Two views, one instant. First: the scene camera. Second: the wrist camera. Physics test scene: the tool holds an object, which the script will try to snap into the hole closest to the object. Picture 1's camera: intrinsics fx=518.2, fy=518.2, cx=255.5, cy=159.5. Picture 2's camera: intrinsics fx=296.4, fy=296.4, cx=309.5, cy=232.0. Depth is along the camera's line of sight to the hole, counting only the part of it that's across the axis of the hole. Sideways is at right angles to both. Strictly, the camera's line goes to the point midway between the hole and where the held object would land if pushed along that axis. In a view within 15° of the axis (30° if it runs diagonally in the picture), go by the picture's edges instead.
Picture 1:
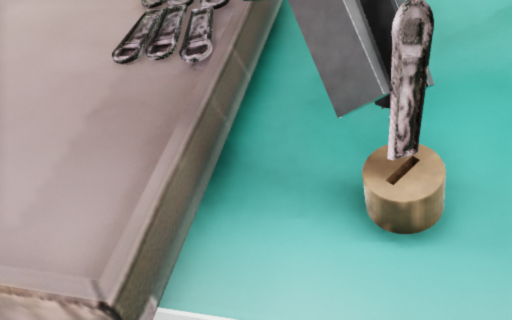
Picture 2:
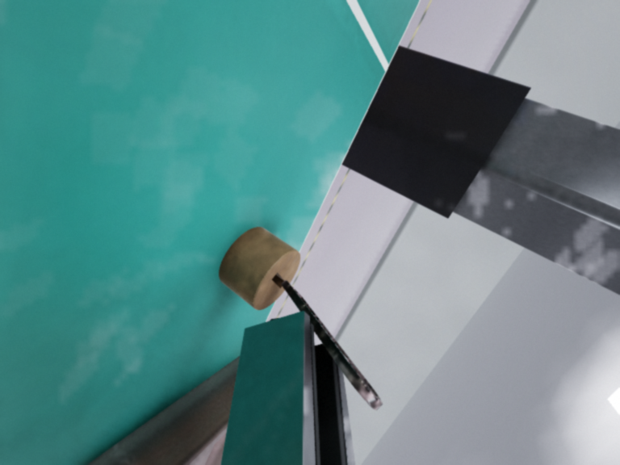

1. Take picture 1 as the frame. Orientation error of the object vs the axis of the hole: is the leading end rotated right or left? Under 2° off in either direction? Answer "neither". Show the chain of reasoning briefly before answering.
Leading end at (402, 155)
50 mm back along its center line: (414, 17)
If it were straight, that would be at (398, 45)
The difference has a component of 17.6 px right
At about 3.23 px/mm, that's 17.6 / 3.23 = 5.4 mm
Its back end leans asin(5.4 / 50) = 6° that way, so its leading end points left
Final answer: Left
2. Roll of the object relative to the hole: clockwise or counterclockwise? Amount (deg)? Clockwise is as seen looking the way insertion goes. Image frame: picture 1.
Clockwise, 1°
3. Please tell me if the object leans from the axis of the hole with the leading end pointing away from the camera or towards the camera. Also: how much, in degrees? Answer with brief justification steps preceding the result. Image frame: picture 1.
If it were straight, the object would be seen about 42° from end-on
It's seen about 73° from end-on
Its back end leans 73 - 42 = 31° away from the camera, so its leading end points towards the camera
Final answer: Towards, 31°
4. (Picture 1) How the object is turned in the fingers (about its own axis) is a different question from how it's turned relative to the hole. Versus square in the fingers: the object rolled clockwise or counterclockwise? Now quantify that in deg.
Clockwise, 1°
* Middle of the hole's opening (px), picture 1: (403, 170)
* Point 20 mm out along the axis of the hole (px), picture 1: (401, 133)
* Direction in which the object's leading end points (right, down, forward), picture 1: [0.01, 0.95, 0.31]
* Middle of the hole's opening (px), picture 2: (279, 280)
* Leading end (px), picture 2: (292, 290)
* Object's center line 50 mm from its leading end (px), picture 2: (364, 388)
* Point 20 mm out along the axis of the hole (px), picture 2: (315, 307)
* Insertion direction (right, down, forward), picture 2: [-0.80, -0.50, 0.34]
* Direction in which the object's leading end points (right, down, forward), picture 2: [-0.48, -0.43, 0.77]
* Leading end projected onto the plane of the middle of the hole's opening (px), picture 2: (278, 280)
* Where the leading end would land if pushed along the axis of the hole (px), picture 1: (403, 169)
